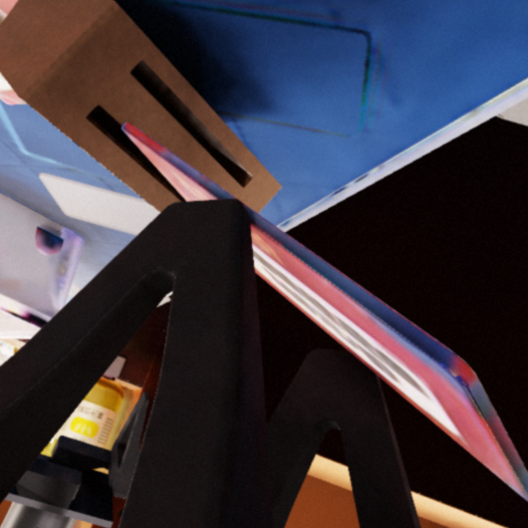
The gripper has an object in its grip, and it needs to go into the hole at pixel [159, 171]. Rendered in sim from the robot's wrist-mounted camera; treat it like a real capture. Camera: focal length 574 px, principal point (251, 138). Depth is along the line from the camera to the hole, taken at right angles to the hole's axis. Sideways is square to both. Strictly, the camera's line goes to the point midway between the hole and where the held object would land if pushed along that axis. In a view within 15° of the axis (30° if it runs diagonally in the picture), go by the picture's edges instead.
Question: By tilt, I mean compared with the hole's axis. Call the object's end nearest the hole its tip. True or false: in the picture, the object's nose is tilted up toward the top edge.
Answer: False
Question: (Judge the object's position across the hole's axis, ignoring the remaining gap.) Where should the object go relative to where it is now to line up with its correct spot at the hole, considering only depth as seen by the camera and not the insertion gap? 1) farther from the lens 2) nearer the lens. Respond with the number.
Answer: 1
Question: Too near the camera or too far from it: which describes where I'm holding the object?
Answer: Too near the camera.
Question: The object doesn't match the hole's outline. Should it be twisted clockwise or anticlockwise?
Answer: anticlockwise
